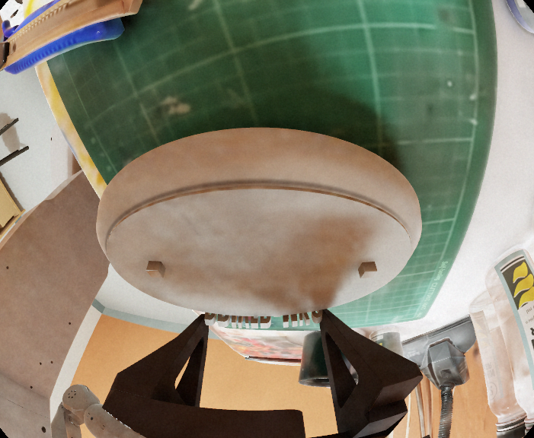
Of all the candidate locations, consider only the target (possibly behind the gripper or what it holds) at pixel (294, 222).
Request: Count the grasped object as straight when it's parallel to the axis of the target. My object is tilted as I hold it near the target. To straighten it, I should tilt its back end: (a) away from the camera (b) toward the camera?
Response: b

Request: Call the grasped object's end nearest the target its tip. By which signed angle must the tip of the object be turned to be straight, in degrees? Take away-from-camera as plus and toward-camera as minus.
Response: +6°

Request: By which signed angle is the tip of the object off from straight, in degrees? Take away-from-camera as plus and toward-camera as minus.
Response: -6°

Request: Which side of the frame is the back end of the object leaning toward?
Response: Right

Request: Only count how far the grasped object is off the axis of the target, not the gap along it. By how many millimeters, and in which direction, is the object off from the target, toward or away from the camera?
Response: 2 mm toward the camera

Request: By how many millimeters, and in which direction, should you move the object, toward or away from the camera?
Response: 2 mm away from the camera

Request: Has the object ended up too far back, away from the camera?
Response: No

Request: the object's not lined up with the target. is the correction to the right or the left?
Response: to the right
